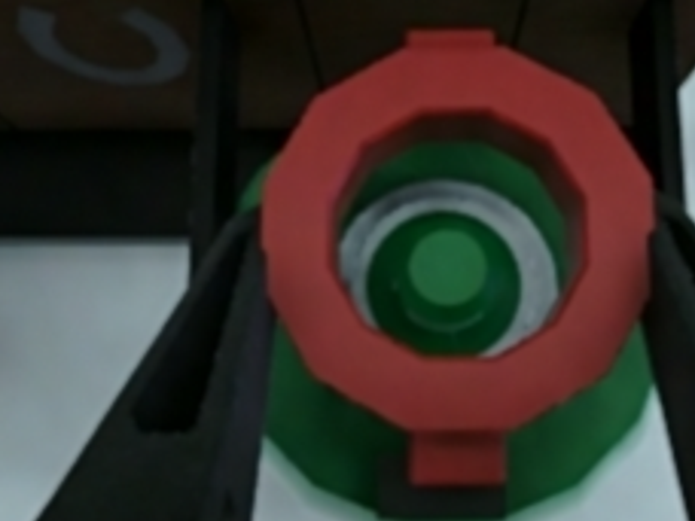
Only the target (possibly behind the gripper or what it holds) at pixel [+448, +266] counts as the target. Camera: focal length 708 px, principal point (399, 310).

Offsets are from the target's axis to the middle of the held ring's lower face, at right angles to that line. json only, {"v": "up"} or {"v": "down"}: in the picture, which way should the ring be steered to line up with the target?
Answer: {"v": "down"}

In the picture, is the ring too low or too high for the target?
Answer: It's too high in the picture.
